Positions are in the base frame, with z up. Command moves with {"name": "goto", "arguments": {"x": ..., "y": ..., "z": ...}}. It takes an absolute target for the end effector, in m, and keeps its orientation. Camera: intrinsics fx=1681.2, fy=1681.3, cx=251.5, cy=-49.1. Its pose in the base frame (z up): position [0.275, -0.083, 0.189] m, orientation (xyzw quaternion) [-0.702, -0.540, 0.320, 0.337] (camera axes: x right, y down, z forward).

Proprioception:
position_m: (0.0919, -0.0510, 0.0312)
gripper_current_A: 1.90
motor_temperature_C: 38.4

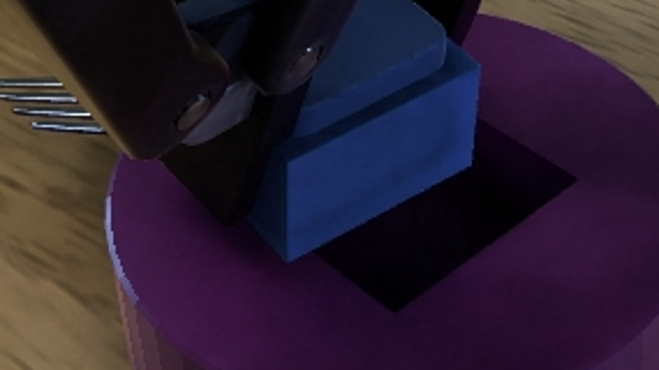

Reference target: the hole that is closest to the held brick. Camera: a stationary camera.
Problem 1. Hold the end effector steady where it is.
{"name": "goto", "arguments": {"x": 0.0919, "y": -0.0510, "z": 0.0312}}
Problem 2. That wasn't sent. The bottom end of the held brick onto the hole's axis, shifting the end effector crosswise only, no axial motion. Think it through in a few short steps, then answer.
Now at (0.0919, -0.0510, 0.0312)
Move by (0.0061, 0.0104, 0.0000)
x: 0.0919 + 0.0061 = 0.0980
y: -0.0510 + 0.0104 = -0.0406
z: 0.0312 + 0.0000 = 0.0312
Answer: {"name": "goto", "arguments": {"x": 0.0980, "y": -0.0406, "z": 0.0312}}
